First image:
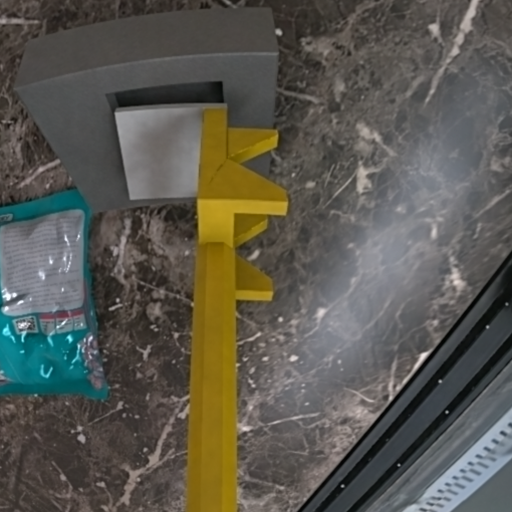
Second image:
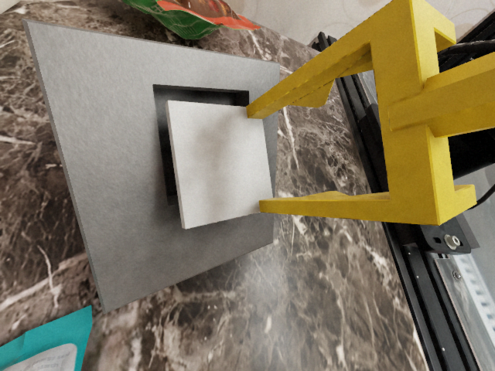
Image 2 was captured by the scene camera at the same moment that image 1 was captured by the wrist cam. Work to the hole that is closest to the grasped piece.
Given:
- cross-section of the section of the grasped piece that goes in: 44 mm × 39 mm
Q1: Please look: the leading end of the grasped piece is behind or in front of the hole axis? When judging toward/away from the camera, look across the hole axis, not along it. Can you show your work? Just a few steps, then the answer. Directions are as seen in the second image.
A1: The second image: leading end at (223, 162), hole at (210, 146)
The first image: leading end at (174, 150), hole at (171, 124)
Let g be the gap along the axis, d the offset away from the second image's camera, and s the offset downward in the second image
s ≈ 5.0 mm
In the second image it looks 6.5 mm out along the axis: 0.44 g + 0.9 d - 0.05 s = 6.5
In the first image it looks 11.2 mm out along the axis: 0.73 g + 0.15 d + 0.66 s = 11.2
Solving: g = 10.3 mm, d = 2.5 mm
=> Behind
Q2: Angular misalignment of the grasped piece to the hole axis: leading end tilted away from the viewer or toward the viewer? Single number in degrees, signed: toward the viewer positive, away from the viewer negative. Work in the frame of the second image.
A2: -8
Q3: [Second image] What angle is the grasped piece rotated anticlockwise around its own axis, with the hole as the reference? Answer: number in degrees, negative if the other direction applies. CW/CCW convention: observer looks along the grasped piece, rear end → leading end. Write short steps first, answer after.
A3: Across its leading end, its midline runs from (215, 108) to (230, 217)
Matched to the hole, that would run from (212, 108) to (233, 216)
So it's rolled about 3° clockwise
=> -3
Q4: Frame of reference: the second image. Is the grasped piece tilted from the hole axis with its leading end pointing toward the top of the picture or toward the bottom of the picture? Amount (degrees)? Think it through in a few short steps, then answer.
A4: Leading end at (223, 162)
50 mm back along its center line: (328, 125)
If it were straight, that would be at (333, 202)
The difference has a component of 71.7 px toward the top of the picture
At about 4.84 px/mm, that's 71.7 / 4.84 = 14.8 mm
Its rear end leans asin(14.8 / 50) = 17° that way, so its leading end points toward the bottom of the picture
=> 17 degrees down
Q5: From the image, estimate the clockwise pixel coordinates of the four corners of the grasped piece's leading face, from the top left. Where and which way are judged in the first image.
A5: (116, 108), (227, 103), (224, 192), (131, 194)
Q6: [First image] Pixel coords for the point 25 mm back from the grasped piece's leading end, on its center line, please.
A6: (169, 185)
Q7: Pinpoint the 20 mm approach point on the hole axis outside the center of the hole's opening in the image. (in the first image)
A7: (170, 161)
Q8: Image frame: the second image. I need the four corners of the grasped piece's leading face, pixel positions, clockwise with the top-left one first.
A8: (164, 104), (256, 111), (269, 208), (181, 228)
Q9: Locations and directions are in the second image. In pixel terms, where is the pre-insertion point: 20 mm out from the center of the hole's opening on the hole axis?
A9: (234, 152)
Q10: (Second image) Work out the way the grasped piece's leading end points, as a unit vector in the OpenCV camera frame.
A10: [-0.52, 0.06, 0.85]
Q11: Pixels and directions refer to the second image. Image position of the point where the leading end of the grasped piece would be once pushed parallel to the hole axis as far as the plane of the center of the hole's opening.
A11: (212, 158)
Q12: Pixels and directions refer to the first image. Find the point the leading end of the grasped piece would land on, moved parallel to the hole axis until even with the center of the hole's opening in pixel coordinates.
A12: (174, 132)
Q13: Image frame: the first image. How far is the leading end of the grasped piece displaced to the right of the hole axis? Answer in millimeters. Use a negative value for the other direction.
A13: 1.4
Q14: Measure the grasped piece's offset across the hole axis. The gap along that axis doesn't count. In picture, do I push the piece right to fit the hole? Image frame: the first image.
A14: No
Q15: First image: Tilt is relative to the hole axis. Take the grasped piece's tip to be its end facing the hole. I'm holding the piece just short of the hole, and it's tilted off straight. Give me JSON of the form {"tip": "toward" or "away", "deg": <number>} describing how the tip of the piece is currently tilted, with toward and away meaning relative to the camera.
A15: {"tip": "away", "deg": 19}
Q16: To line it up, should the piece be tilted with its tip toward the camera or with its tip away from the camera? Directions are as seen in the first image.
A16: Tilt it 19° with its tip toward the camera.
